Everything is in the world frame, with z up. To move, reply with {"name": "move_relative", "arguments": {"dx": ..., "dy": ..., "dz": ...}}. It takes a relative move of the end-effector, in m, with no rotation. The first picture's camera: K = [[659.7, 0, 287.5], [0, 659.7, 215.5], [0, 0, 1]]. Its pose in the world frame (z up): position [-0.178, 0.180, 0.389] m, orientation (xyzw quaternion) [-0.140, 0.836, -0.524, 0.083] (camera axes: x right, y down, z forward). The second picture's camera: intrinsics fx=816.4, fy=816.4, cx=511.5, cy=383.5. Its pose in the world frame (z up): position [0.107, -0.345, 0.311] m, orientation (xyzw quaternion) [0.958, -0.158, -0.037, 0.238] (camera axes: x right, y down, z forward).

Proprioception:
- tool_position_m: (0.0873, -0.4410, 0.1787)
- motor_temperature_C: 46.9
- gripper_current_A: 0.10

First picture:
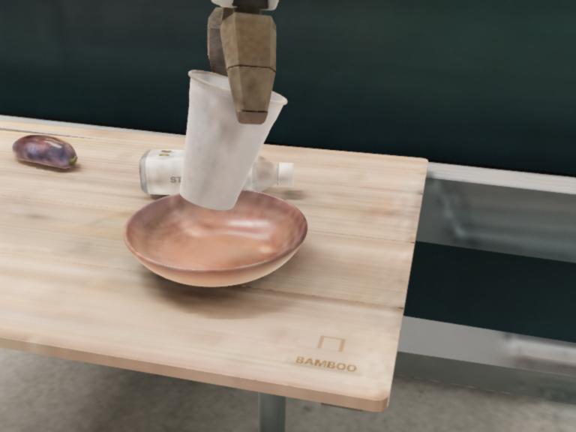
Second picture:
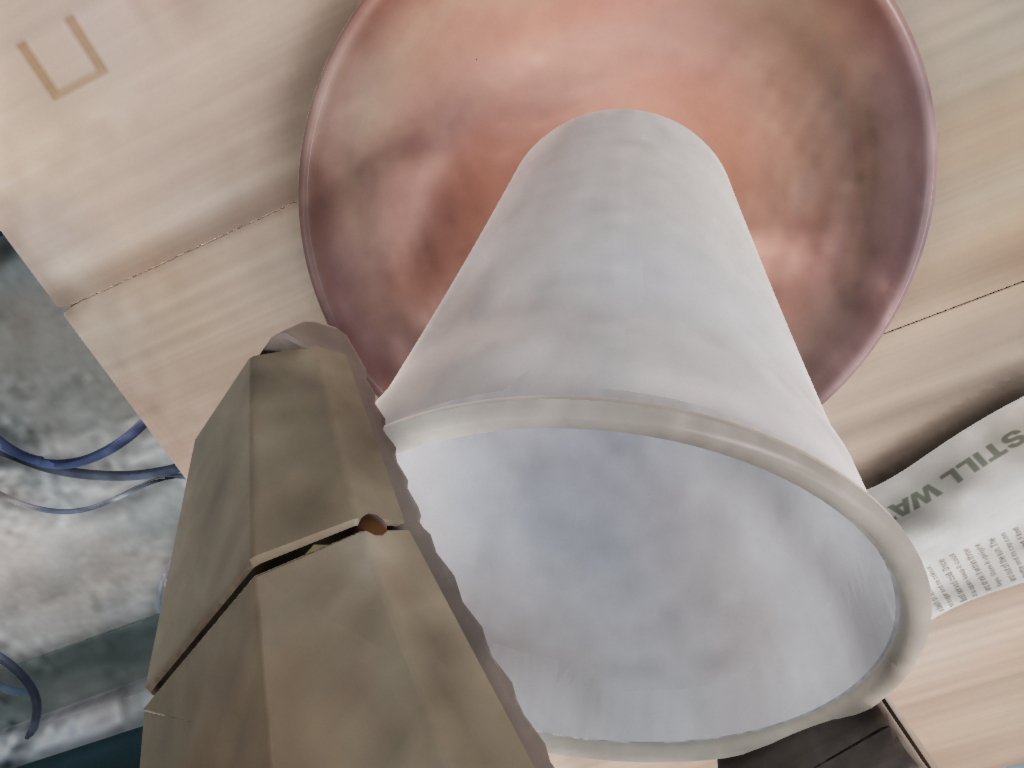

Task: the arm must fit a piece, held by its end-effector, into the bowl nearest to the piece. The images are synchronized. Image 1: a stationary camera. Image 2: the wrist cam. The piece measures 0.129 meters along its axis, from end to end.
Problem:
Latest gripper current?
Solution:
0.10 A
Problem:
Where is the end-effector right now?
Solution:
(0.0873, -0.4410, 0.1787)
